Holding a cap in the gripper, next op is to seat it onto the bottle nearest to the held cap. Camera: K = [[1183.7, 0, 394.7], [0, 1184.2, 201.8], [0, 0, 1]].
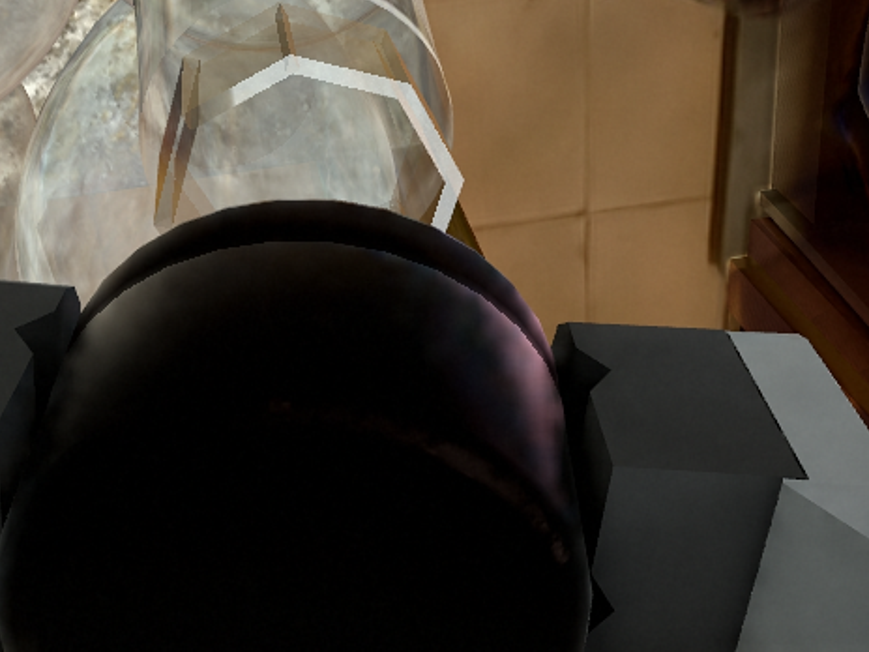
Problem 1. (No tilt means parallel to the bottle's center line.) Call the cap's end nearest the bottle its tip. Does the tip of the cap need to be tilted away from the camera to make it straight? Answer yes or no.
yes

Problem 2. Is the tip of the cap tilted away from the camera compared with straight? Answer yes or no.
no

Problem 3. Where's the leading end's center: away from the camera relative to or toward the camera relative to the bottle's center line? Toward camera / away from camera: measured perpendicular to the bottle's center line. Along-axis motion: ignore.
away

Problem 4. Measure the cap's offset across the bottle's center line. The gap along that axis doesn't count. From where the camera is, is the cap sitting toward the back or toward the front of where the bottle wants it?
back

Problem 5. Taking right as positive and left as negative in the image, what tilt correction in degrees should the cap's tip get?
-9°
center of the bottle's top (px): x=310, y=202
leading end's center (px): x=312, y=402
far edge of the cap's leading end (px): x=345, y=568
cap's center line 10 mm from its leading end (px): x=301, y=527
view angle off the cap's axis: 42°
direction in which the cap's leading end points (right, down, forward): [0.00, -0.53, 0.85]
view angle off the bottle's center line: 26°
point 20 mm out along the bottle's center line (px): x=336, y=338
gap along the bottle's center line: 23.9 mm
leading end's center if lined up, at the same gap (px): x=343, y=373
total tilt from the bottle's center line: 10°
